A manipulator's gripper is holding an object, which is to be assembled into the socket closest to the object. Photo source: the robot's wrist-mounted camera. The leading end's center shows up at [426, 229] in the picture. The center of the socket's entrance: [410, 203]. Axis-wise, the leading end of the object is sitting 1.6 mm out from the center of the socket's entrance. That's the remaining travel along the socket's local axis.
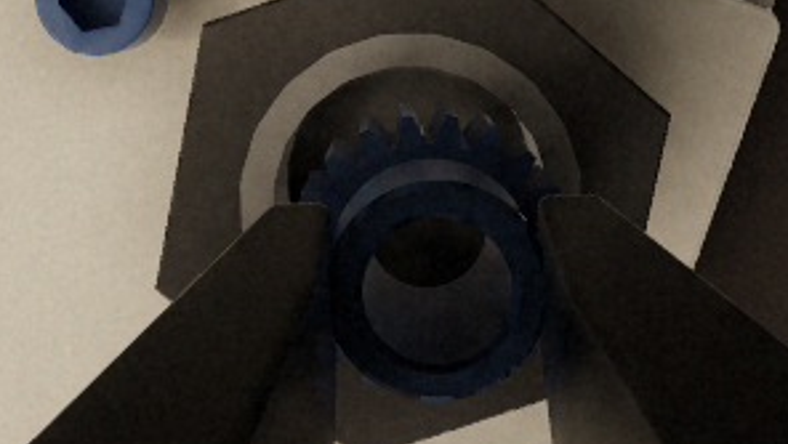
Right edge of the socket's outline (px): [549, 204]
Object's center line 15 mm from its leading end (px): [434, 272]
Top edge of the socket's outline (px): [411, 66]
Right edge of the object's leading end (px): [555, 229]
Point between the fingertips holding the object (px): [414, 263]
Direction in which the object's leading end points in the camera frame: [-0.01, -0.08, 1.00]
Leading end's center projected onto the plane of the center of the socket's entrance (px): [426, 225]
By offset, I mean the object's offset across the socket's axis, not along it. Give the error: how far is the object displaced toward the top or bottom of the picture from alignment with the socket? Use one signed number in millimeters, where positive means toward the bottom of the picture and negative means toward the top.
+2 mm
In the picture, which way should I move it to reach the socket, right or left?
left
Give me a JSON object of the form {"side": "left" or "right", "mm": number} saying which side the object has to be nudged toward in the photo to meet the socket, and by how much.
{"side": "left", "mm": 1}
